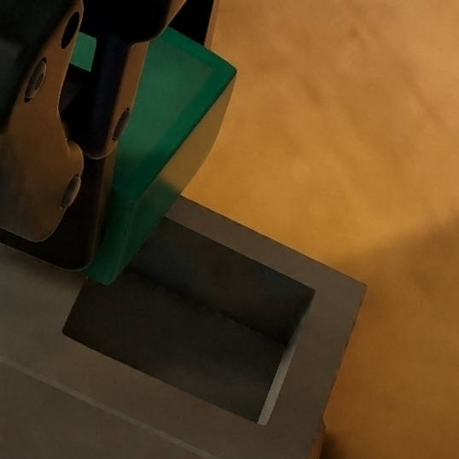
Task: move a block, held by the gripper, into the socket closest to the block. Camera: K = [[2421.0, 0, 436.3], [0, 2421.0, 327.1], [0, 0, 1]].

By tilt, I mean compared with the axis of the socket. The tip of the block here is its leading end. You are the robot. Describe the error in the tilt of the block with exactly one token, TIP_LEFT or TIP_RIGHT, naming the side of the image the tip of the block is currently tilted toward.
TIP_RIGHT
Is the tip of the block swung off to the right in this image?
Yes.
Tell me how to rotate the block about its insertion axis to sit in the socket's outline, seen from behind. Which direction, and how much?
Counterclockwise, 11 degrees
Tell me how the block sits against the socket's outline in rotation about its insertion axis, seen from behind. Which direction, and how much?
Clockwise, 11 degrees
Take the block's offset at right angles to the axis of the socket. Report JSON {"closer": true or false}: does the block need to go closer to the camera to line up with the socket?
{"closer": true}
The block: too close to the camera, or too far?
Too far
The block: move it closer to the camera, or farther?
Closer
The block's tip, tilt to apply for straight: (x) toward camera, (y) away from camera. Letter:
x
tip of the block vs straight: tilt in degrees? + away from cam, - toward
+19°
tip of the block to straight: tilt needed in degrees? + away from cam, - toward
-19°
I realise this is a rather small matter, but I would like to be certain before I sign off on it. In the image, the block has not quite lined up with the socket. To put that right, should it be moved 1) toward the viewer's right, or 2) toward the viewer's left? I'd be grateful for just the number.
1
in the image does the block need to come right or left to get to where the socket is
right
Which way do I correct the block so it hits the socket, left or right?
right
